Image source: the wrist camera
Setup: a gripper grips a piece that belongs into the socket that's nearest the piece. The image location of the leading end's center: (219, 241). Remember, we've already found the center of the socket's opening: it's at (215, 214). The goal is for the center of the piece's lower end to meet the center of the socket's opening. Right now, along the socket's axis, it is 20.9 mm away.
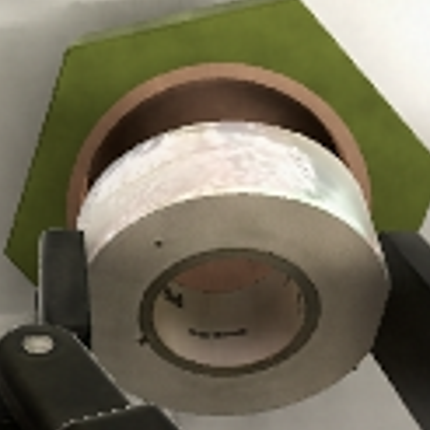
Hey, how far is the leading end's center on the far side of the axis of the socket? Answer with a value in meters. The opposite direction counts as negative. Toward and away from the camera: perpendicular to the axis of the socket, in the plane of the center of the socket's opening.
0.000
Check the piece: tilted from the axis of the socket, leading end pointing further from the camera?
no
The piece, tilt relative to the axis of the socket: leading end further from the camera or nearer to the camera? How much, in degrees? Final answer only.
nearer, 23°
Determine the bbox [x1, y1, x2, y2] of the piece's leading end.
[75, 119, 367, 342]
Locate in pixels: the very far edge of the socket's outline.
(238, 338)
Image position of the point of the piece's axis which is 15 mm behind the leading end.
(226, 296)
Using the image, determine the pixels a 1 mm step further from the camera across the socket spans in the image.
4.6
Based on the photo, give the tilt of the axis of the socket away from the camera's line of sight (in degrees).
15°
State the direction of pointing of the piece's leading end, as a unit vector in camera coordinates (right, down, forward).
[0.06, -0.64, 0.77]
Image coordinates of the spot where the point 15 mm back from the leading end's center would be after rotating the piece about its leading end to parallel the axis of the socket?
(223, 266)
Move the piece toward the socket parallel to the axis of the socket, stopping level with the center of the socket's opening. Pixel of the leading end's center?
(214, 213)
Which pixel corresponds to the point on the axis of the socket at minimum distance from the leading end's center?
(221, 243)
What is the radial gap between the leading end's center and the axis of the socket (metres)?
0.000 m
